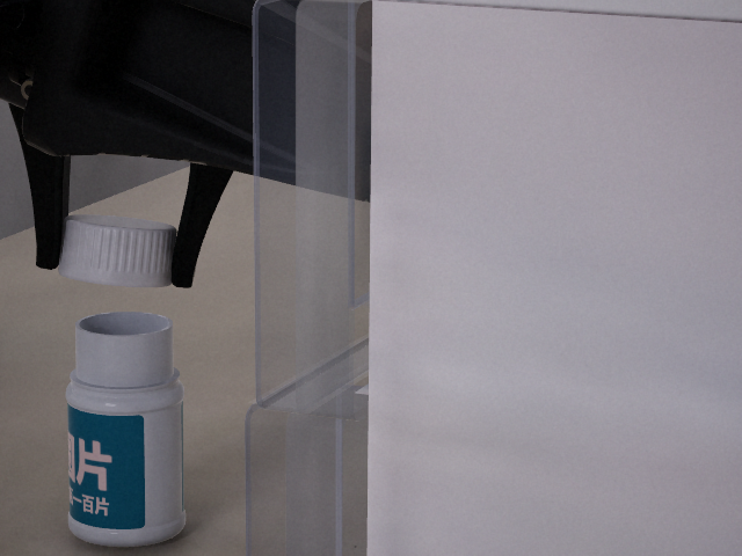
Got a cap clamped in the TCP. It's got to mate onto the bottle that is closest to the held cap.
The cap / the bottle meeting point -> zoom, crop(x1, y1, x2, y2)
crop(30, 170, 220, 360)
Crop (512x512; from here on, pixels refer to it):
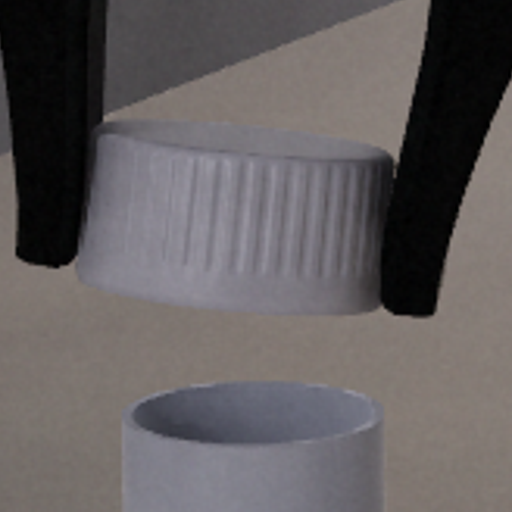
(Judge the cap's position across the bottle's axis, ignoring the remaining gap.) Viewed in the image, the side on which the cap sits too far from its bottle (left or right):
Left
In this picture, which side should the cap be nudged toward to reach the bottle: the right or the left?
It should be nudged toward the right.
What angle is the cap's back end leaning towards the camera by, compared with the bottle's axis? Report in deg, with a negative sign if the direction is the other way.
-6
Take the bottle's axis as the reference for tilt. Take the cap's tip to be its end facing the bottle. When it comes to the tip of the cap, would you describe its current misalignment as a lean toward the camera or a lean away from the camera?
Toward
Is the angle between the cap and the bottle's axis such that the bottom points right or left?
left
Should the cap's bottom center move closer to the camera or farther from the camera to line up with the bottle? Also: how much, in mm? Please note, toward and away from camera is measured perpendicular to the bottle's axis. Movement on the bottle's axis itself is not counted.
farther, 2.9 mm
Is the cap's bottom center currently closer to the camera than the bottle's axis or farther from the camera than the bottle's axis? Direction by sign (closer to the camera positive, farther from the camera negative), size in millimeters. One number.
2.9
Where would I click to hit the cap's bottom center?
(229, 292)
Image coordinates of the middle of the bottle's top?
(253, 413)
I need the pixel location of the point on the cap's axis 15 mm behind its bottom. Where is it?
(241, 164)
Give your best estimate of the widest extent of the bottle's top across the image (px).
262 px
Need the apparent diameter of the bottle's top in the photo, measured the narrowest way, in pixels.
66 px
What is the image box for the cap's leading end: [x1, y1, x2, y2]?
[74, 268, 382, 316]
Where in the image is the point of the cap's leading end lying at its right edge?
(382, 306)
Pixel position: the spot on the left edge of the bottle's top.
(120, 415)
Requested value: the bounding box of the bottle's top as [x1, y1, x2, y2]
[122, 380, 384, 446]
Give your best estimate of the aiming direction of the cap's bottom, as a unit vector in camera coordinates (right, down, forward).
[-0.11, 0.99, 0.11]
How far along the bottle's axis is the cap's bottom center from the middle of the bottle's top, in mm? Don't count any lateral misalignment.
15.3 mm
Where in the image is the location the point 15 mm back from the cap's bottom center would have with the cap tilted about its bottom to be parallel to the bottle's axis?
(227, 166)
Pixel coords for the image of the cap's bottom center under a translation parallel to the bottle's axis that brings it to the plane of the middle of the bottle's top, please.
(231, 419)
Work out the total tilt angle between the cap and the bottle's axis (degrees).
9°
